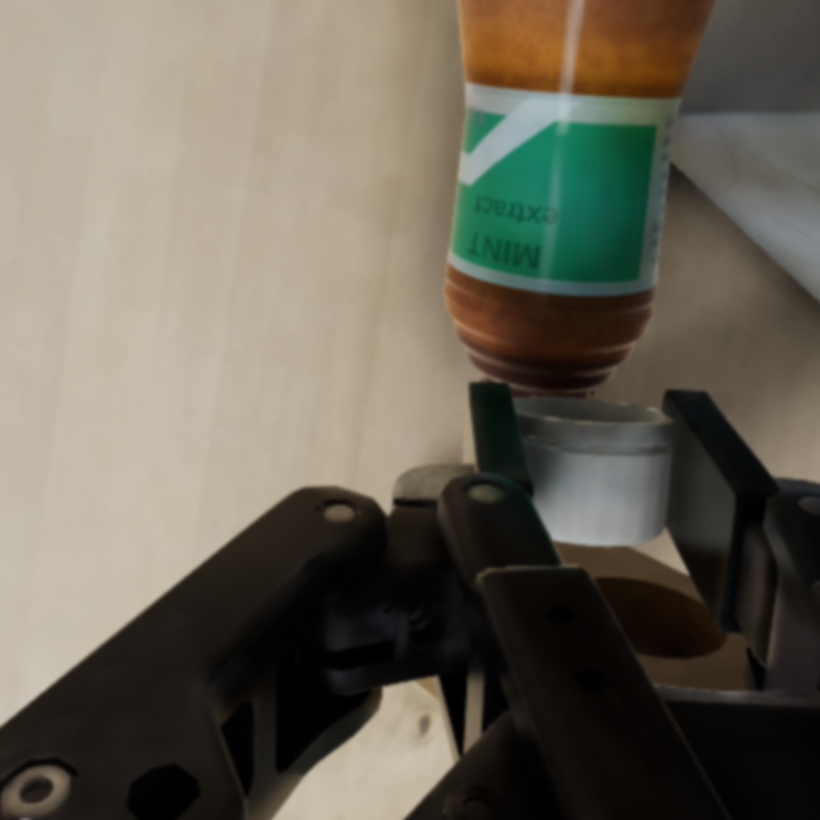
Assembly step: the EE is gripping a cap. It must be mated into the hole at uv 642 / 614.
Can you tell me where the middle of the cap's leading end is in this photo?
(579, 525)

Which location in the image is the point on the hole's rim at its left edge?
(561, 597)

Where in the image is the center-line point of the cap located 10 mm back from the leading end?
(582, 466)

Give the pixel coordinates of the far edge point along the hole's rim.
(644, 580)

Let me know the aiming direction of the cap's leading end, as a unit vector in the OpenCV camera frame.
[-0.05, 1.00, -0.03]

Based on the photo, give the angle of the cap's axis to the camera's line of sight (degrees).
76°

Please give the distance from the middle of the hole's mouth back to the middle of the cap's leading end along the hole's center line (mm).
22.7 mm

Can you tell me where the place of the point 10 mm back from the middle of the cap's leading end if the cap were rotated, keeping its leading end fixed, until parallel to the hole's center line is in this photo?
(585, 468)

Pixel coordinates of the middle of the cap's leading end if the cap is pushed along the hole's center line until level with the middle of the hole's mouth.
(566, 651)

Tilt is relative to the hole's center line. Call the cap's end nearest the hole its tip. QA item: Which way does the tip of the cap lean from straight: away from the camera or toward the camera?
The tip leans 7° toward the camera.

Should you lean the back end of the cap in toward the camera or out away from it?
toward

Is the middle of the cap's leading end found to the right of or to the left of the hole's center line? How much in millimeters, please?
Left, 12.5 mm

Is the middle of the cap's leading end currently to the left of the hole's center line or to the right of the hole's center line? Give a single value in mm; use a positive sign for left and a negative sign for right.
12.5

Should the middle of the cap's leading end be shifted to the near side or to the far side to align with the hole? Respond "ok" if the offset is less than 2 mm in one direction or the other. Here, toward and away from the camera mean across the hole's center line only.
Far side

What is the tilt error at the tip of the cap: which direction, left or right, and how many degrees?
Right, 4°

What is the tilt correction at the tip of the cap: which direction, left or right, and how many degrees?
Left, 4°
